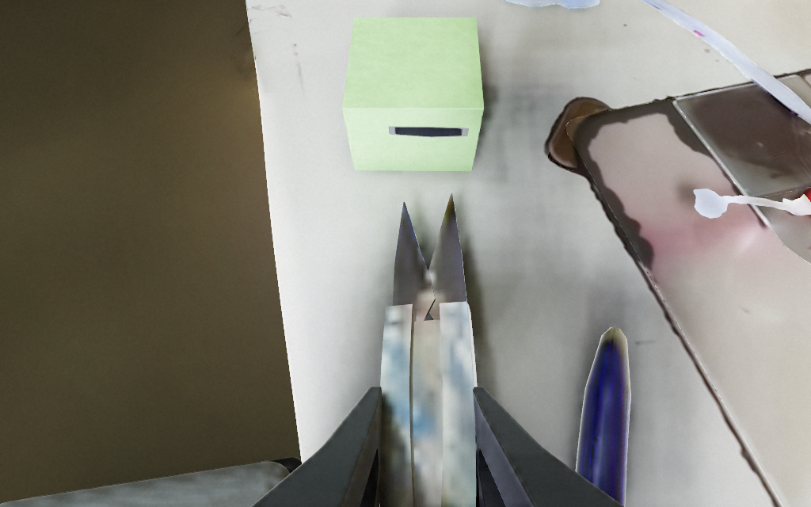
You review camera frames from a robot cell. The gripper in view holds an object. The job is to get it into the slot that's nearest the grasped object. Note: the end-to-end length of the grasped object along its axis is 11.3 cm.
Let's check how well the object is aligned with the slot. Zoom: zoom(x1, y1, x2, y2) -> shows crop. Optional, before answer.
zoom(280, 30, 670, 420)
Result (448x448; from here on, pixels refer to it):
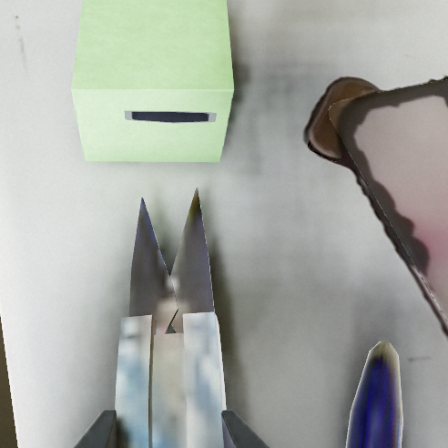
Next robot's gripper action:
Swing the object's tail end 3 deg farther from the camera, pivoting on its leading end. Shift the object 5.3 mm closer to the camera. Then guide it straight in.
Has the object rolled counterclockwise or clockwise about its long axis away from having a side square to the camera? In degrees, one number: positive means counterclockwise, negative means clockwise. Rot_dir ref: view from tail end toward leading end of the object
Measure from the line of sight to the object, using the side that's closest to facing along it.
11
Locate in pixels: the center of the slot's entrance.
(170, 117)
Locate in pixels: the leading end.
(169, 192)
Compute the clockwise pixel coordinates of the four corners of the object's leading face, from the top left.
(141, 194), (197, 186), (198, 189), (142, 197)
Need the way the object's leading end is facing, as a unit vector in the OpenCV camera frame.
[0.01, -0.86, 0.51]
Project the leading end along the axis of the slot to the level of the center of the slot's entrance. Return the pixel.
(169, 129)
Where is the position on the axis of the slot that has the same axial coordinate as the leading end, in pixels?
(170, 181)
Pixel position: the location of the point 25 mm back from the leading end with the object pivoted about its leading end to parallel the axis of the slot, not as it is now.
(169, 268)
